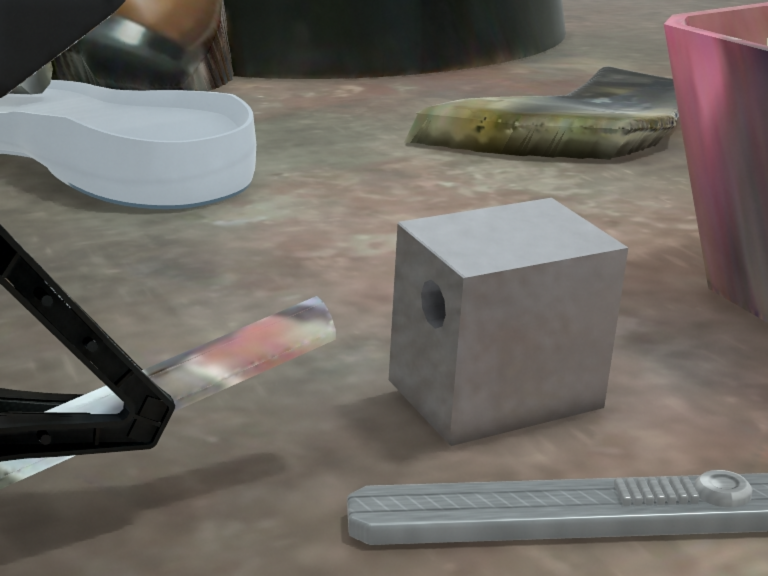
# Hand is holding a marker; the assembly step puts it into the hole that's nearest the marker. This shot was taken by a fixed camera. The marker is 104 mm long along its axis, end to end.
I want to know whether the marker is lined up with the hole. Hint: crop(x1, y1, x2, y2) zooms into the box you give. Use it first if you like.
crop(140, 110, 550, 520)
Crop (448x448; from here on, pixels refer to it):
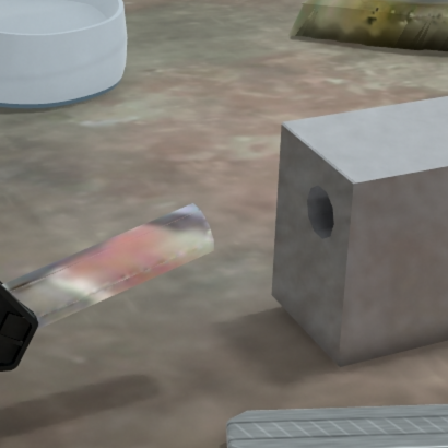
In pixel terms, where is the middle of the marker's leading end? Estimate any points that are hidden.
[201, 227]
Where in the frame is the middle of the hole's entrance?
[320, 212]
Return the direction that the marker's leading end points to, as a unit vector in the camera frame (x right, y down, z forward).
[0.86, -0.37, 0.35]
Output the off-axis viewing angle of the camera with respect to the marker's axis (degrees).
72 degrees
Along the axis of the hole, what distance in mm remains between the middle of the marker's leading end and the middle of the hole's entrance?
34.7 mm
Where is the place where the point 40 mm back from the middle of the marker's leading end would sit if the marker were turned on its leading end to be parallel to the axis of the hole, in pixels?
[52, 256]
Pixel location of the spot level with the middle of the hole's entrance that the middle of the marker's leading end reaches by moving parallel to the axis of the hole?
[319, 205]
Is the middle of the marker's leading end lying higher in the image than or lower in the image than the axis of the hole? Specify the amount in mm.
Higher, 1.8 mm
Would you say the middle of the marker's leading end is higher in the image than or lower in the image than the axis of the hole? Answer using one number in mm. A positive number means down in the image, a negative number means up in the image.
-1.8
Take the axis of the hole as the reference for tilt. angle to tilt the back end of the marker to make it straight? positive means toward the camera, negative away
+4°
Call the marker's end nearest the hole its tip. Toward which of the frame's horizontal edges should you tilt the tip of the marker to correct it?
Toward the bottom edge
